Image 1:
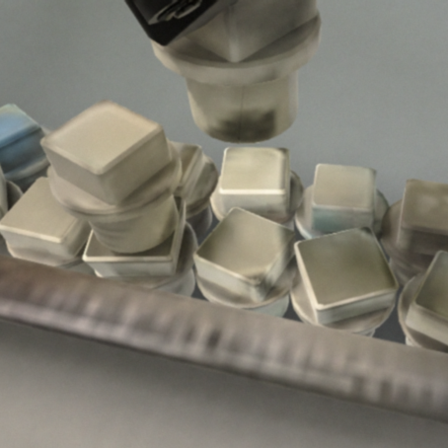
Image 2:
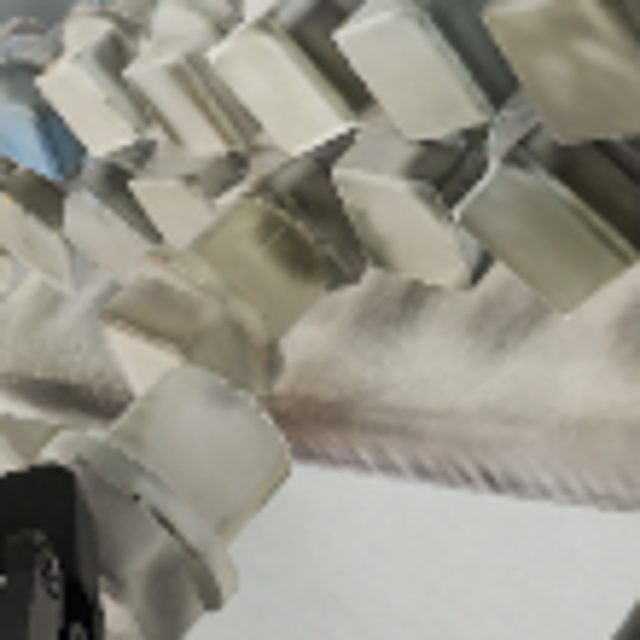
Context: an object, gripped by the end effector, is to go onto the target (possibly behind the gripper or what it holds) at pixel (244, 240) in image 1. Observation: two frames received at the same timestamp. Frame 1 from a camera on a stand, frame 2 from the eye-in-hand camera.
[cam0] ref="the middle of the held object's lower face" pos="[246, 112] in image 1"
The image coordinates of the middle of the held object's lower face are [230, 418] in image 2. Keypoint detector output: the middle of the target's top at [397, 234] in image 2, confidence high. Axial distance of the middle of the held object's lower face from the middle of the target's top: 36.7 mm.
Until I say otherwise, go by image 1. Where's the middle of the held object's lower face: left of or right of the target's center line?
right
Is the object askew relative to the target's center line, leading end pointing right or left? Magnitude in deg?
0 deg
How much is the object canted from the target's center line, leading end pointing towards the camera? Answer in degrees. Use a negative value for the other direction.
-2
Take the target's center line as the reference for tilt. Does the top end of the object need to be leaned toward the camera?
No
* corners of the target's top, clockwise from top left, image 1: [233, 202], [296, 228], [257, 282], [190, 252]
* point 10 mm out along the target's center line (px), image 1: [240, 212]
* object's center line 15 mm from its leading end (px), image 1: [238, 39]
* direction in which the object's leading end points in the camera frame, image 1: [-0.05, 0.62, 0.78]
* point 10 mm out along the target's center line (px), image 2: [352, 283]
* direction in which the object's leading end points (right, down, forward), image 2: [0.66, -0.63, 0.41]
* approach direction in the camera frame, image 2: [0.68, -0.61, 0.40]
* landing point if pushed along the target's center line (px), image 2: [408, 224]
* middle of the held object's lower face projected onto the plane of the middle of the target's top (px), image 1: [260, 237]
